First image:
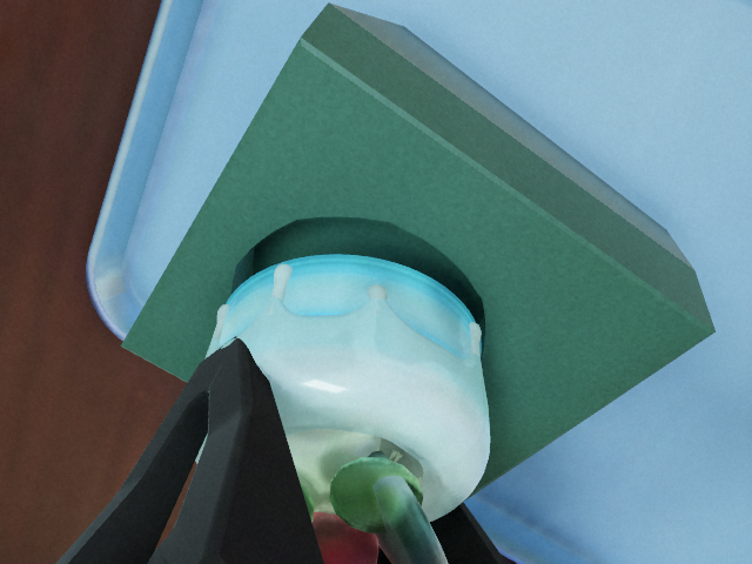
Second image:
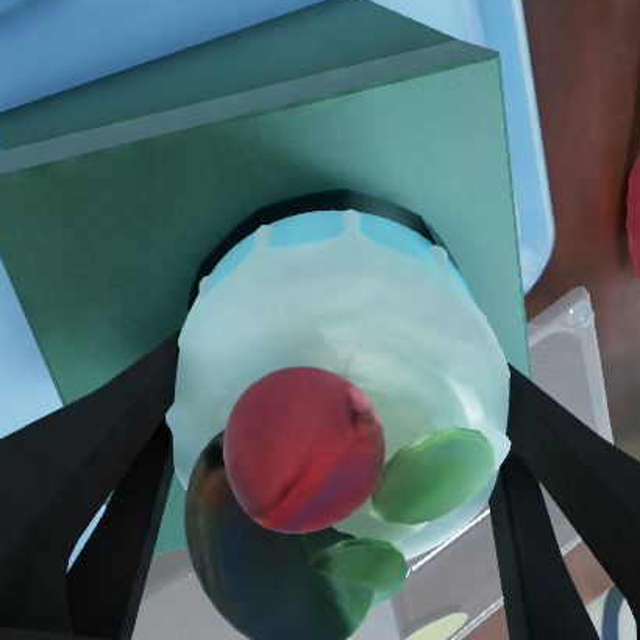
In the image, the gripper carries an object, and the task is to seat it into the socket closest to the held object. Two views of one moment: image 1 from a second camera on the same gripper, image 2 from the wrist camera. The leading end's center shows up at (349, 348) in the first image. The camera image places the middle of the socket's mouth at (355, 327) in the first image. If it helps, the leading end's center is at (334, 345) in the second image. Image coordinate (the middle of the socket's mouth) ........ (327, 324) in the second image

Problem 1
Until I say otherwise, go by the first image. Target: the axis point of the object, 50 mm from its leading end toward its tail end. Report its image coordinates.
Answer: (327, 541)
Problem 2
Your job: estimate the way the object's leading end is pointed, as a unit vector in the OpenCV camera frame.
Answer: [0.06, -0.71, 0.70]
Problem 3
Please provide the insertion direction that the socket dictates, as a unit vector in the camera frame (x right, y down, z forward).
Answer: [0.17, -0.60, 0.78]
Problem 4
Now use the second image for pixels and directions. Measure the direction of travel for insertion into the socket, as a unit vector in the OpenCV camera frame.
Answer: [-0.12, -0.35, 0.93]
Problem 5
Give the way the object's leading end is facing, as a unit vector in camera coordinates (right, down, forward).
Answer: [0.06, -0.33, 0.94]
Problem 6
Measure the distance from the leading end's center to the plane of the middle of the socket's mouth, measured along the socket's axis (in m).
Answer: 0.009 m
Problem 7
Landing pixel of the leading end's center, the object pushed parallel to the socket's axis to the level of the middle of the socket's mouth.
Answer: (327, 326)
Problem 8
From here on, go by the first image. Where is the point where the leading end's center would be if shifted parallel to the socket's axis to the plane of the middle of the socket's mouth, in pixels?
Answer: (356, 326)
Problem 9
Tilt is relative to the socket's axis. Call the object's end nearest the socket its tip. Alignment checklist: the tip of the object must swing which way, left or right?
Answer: right
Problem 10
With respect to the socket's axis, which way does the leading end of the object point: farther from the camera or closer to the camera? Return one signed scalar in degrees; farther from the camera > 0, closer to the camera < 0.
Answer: -6
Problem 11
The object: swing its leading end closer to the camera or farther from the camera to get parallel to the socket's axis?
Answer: farther
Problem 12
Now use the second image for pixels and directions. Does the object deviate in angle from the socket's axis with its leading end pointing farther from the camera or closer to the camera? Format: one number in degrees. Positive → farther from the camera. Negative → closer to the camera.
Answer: 4
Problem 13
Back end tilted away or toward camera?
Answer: toward
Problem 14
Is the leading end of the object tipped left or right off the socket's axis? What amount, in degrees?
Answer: right, 9°
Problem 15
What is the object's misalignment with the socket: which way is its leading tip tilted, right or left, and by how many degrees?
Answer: Right, 9 degrees
